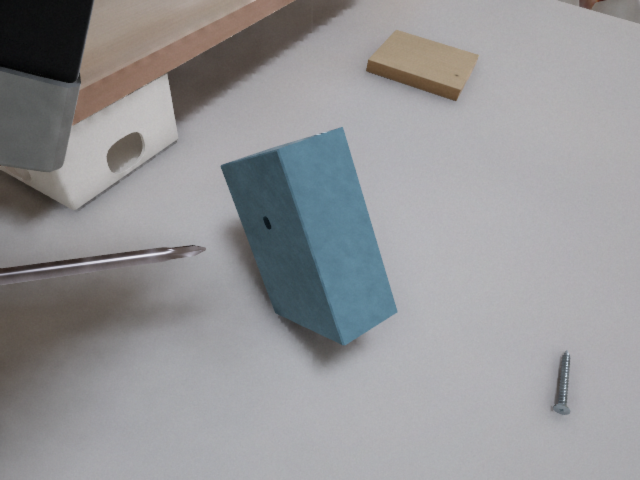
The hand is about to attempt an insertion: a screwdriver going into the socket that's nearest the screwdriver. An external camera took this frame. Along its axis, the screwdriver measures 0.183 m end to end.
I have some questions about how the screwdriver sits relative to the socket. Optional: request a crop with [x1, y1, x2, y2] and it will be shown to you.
[90, 180, 310, 400]
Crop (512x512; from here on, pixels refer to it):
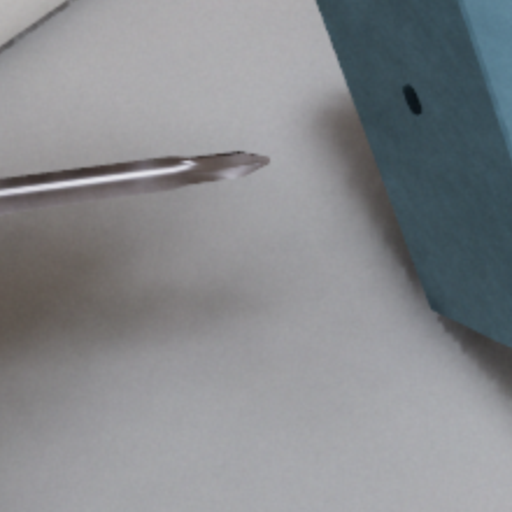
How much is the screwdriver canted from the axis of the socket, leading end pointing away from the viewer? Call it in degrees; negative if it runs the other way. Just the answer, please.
-4
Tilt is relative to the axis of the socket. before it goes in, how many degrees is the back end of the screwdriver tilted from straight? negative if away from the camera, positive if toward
-4°
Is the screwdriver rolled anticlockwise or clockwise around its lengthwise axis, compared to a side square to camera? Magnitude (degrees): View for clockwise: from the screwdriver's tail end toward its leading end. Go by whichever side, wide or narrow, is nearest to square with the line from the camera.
Hard to tell from this view: probably between 35° clockwise and 1° anticlockwise. A closer look or another angle would help.
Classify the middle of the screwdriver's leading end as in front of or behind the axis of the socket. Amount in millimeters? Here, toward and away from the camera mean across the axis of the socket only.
in front, 5.6 mm
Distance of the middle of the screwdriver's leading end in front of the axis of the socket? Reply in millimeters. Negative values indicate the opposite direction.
5.6
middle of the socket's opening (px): (412, 99)
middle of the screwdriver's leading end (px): (269, 159)
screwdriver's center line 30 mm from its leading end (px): (52, 190)
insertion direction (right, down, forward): [0.81, -0.38, 0.45]
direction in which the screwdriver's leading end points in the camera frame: [0.91, -0.13, 0.40]
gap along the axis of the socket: 27.3 mm
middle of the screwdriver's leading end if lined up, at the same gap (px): (262, 164)
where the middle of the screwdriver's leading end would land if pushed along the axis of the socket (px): (423, 94)
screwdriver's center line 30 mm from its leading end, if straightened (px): (68, 245)
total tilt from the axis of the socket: 16°
